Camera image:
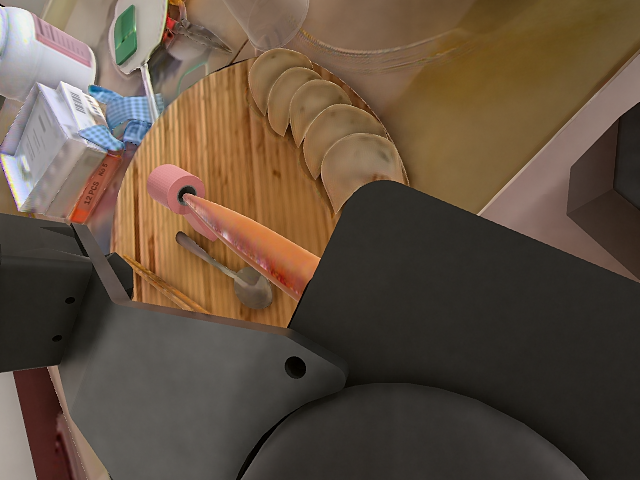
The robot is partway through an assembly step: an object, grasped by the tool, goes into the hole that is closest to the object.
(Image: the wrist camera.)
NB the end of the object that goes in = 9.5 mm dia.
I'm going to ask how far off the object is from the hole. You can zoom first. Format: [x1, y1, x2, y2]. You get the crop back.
[130, 160, 230, 260]
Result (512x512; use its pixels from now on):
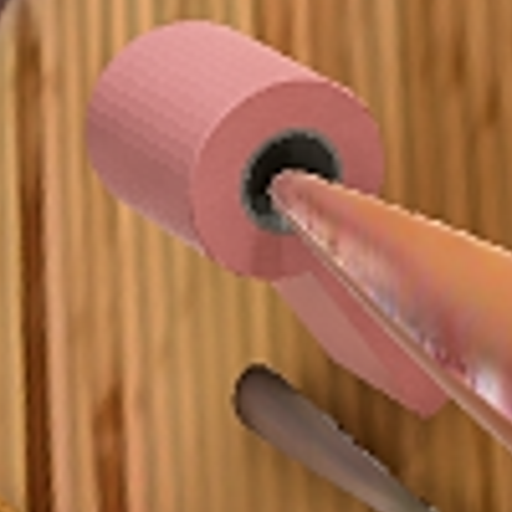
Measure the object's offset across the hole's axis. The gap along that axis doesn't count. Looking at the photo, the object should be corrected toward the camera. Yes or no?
No
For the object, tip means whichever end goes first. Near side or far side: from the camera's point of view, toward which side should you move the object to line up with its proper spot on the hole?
Far side
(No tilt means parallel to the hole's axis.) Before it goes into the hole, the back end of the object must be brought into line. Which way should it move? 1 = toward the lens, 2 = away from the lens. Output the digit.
2
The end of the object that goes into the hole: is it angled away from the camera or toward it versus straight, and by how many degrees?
Away from the camera, 6°
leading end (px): [282, 185]
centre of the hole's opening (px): [292, 181]
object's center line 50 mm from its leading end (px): [464, 310]
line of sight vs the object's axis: 33 deg
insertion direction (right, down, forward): [-0.80, -0.41, 0.44]
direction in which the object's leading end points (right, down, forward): [-0.73, -0.42, 0.54]
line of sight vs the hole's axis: 39 deg
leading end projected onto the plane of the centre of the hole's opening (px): [270, 178]
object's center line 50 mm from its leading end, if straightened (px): [498, 311]
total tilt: 7 deg
